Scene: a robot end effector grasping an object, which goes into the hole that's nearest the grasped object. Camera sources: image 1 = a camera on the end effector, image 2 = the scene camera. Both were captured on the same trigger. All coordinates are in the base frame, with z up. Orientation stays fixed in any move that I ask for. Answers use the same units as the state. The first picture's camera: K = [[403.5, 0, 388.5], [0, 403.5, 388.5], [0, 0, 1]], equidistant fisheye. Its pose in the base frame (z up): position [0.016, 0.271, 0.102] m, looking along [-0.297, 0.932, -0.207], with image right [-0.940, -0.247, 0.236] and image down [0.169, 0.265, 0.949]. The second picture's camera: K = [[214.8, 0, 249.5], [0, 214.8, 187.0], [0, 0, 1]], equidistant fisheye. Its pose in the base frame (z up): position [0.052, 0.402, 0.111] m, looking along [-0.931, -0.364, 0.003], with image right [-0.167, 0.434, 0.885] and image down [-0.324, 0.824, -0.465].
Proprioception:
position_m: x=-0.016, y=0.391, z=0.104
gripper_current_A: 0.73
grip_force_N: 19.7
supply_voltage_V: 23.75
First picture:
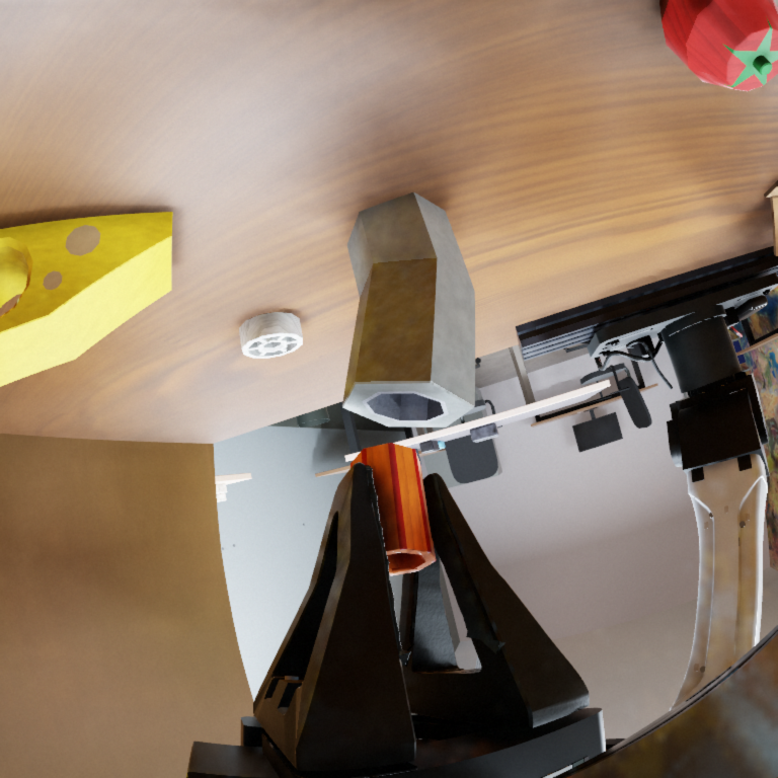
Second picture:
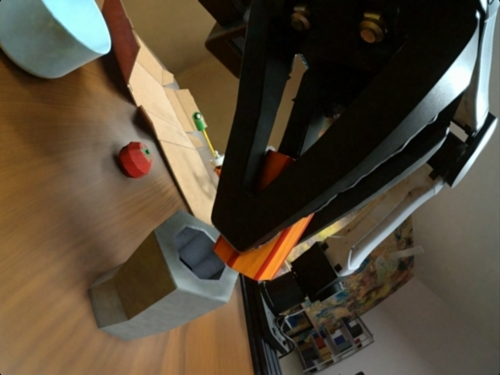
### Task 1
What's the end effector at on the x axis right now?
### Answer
-0.016

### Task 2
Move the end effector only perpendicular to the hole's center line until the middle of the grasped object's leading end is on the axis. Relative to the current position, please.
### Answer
x=-0.002, y=-0.011, z=0.000
